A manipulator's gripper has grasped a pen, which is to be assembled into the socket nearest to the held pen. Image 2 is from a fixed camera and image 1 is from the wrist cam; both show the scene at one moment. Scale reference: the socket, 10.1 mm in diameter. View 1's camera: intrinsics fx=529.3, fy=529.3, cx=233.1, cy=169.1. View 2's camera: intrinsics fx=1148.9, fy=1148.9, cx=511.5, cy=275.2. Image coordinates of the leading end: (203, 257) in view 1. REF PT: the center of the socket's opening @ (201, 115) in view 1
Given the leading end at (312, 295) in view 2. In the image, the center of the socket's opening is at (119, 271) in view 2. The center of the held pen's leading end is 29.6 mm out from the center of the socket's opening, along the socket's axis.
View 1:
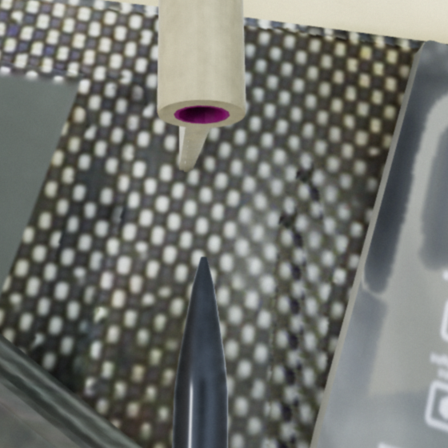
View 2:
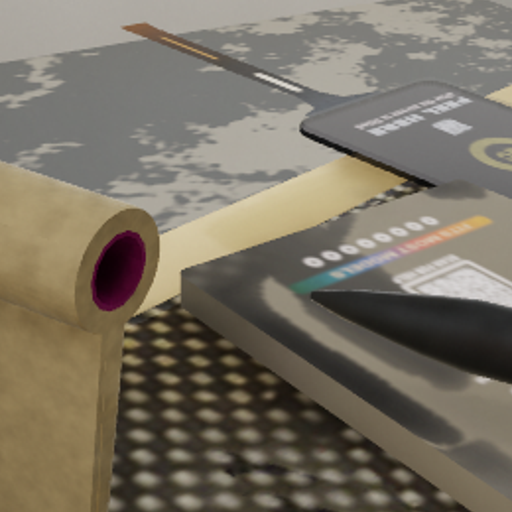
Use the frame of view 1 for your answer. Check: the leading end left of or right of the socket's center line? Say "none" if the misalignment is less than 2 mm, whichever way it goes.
none
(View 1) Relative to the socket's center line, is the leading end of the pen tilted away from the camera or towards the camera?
away
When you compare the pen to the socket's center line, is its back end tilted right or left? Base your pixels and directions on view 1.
left
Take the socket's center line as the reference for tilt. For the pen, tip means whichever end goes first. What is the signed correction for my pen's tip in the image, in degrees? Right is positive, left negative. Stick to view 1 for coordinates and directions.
-2°
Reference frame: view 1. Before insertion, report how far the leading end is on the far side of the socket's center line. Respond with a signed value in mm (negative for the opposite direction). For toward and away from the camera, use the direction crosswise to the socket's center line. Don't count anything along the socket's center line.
-6.3
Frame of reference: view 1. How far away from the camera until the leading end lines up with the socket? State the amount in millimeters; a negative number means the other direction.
6.3
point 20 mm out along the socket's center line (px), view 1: (202, 210)
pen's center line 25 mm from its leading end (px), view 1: (200, 405)
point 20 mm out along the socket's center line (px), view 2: (244, 315)
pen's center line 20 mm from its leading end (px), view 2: (453, 331)
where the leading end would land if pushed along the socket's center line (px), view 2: (120, 230)
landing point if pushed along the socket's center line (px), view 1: (202, 104)
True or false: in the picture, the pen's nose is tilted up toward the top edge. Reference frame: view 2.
False
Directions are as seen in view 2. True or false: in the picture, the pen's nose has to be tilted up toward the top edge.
True
